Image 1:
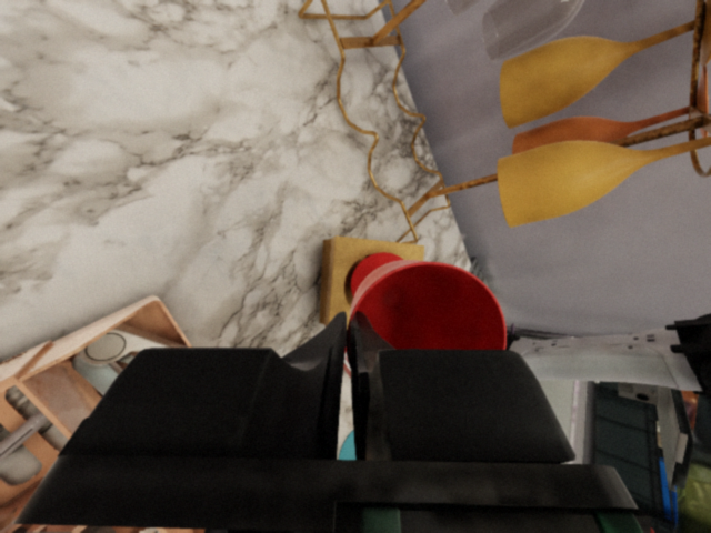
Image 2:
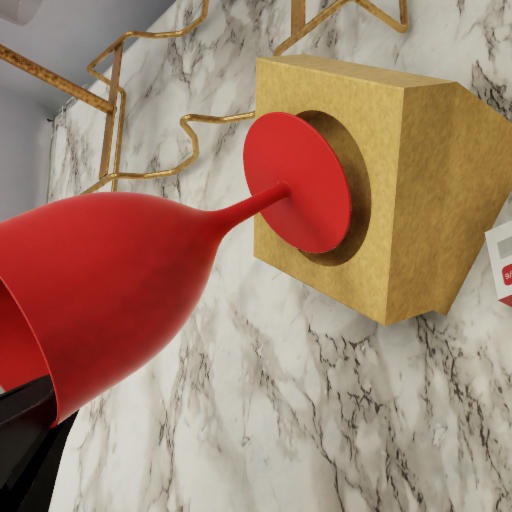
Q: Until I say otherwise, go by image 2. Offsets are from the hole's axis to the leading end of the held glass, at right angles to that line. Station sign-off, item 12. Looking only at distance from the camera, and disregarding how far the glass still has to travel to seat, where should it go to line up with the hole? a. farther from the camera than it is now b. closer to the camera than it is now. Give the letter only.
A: b
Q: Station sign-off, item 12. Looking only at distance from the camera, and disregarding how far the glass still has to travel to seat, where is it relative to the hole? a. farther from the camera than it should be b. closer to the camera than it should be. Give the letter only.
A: a
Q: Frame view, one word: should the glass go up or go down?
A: down
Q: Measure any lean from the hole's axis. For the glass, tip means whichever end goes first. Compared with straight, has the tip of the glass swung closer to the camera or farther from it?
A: farther
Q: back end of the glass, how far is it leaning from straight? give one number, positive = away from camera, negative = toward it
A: -2.7°
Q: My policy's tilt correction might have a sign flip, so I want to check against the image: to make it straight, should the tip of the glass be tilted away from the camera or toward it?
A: The tip should be tilted toward the camera.
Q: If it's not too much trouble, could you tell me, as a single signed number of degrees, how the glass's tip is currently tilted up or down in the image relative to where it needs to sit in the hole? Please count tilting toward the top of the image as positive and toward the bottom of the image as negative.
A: +12.8°
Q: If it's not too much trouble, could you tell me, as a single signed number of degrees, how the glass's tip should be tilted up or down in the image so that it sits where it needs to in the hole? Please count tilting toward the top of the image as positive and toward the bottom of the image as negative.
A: -12.8°
